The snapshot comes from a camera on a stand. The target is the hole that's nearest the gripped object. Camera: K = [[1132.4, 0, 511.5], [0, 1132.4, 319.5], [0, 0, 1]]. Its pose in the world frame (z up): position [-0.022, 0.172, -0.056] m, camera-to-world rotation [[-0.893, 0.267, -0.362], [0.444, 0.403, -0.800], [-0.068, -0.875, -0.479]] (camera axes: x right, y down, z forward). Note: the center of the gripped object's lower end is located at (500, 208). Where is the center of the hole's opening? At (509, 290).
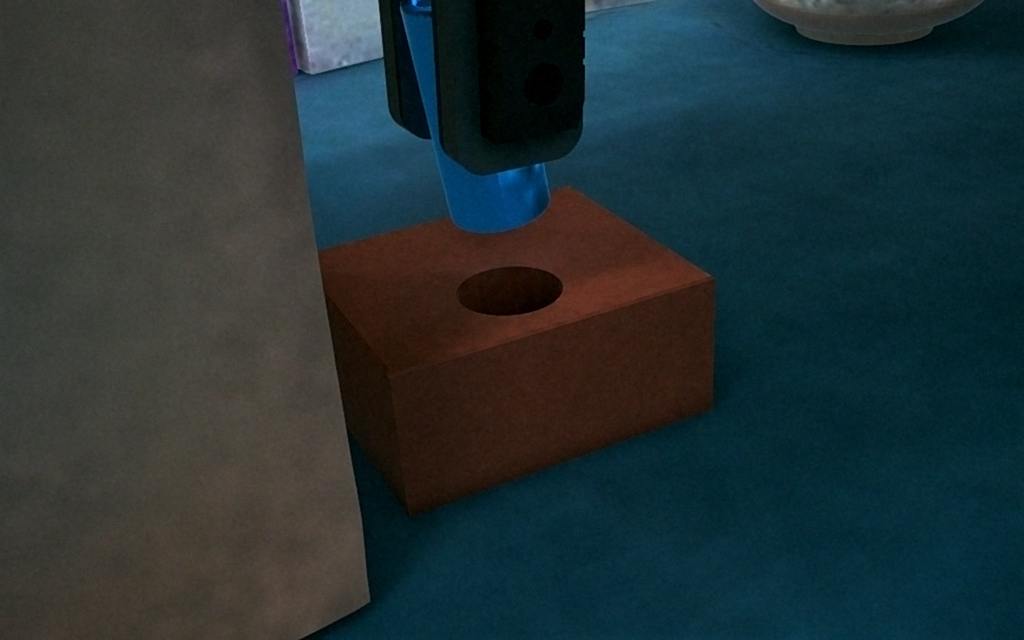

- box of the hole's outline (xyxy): [456, 266, 562, 315]
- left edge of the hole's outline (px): (456, 294)
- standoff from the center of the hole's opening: 12.9 mm
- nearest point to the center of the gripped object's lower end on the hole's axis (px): (504, 221)
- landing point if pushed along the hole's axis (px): (506, 275)
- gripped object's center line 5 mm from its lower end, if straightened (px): (498, 181)
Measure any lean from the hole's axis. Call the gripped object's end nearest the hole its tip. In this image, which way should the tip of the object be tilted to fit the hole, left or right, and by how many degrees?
Left, 7 degrees
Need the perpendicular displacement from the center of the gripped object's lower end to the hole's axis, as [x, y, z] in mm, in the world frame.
[1.9, 5.4, 0.0]
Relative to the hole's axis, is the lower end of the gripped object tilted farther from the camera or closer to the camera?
farther
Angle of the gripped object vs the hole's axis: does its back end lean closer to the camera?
yes
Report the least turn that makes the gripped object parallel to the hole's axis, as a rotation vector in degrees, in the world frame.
[1, -8, 0]
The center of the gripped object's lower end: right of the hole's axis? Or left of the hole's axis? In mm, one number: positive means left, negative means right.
0.4
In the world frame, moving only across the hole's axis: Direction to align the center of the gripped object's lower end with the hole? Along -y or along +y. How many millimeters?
+y, 5.4 mm
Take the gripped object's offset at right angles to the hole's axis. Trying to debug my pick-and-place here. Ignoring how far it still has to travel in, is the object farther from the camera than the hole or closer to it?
Farther
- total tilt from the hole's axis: 8°
